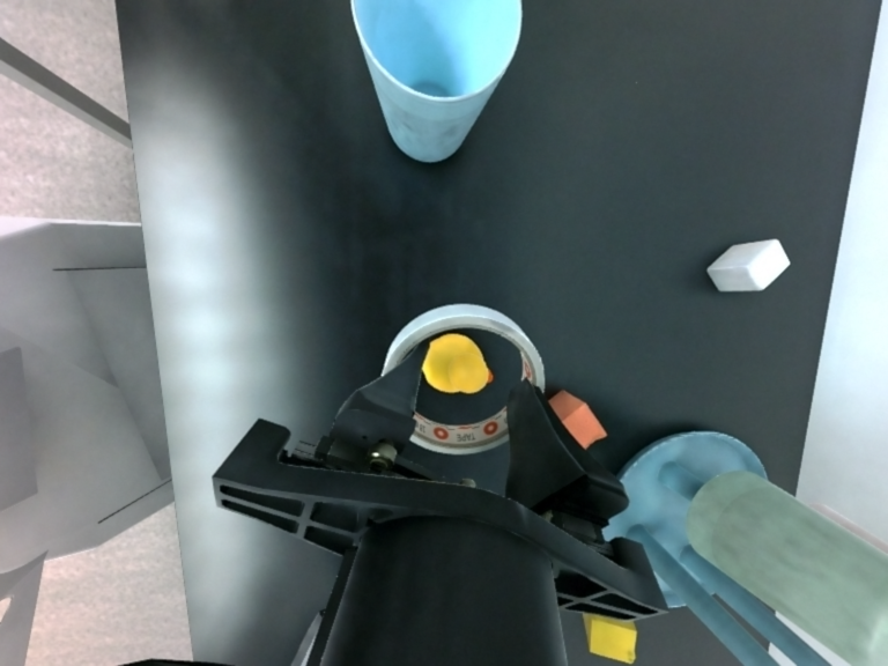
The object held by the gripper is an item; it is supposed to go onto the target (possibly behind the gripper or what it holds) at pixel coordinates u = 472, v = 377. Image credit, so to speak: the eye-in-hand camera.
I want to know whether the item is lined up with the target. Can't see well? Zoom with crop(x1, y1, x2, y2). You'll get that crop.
crop(340, 230, 600, 490)
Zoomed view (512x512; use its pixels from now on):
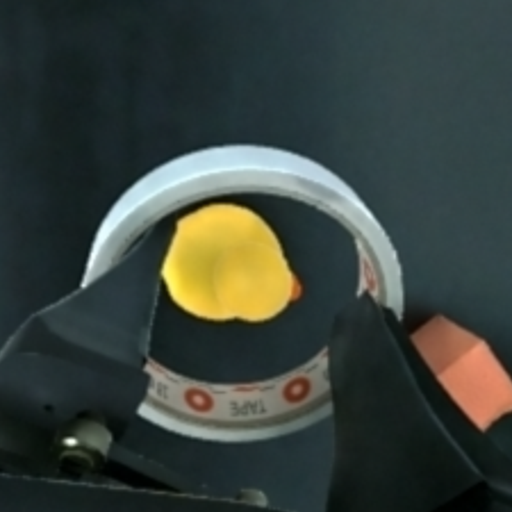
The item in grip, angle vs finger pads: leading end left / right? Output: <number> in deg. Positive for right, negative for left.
-4
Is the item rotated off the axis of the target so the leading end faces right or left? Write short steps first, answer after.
Leading end at [237, 285]
10 mm back along its center line: [240, 304]
If it were straight, that would be at [243, 295]
The difference has a component of 2.7 px left
At about 3.41 px/mm, that's 2.7 / 3.41 = 0.8 mm
Its rear end leans asin(0.8 / 10) = 5° that way, so its leading end points right
=> Right
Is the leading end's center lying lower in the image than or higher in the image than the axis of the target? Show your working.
Leading end at [237, 285], target at [261, 290]
Gap along the axis ≈ 17.2 mm
Pushed straight on, it lands at [227, 272]
Its miss has a component of 19.7 px up in the image
Scale that way ≈ 2.87 px/mm
Offset = 19.7 / 2.87 = 6.9 mm
=> Higher
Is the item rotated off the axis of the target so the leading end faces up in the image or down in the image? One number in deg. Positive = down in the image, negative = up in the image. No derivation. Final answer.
-17
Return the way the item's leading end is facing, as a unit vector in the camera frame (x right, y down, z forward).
[-0.04, -0.40, 0.92]
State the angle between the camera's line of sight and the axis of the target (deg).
21
